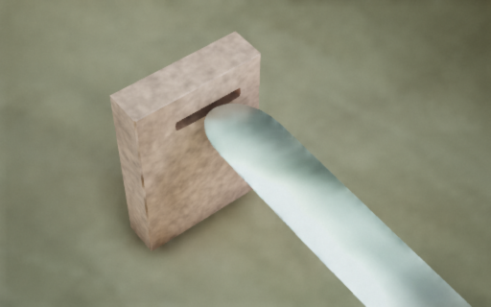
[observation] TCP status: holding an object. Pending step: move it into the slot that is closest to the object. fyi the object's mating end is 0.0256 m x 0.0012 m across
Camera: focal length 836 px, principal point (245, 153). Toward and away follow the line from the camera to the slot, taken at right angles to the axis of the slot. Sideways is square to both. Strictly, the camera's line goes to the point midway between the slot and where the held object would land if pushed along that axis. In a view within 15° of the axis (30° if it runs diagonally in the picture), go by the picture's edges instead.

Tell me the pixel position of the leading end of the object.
(218, 106)

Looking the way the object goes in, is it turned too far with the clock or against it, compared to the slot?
With it

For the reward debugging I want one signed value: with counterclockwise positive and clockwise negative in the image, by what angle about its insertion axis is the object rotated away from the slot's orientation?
-10°

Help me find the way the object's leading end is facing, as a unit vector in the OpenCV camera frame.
[-0.60, -0.61, 0.51]

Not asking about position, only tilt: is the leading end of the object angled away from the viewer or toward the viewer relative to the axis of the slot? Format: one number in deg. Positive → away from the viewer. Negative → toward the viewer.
+1

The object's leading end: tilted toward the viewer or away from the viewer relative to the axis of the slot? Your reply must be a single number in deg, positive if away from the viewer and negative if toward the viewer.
+1

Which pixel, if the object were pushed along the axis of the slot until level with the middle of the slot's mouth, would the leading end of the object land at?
(213, 101)

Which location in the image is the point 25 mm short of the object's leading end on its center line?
(260, 148)

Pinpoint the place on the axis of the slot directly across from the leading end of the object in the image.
(213, 114)

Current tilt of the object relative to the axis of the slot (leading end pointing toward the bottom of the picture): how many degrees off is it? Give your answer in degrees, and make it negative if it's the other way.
-1

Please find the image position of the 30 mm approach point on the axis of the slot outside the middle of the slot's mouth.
(260, 159)

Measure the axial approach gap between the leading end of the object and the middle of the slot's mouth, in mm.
2.9
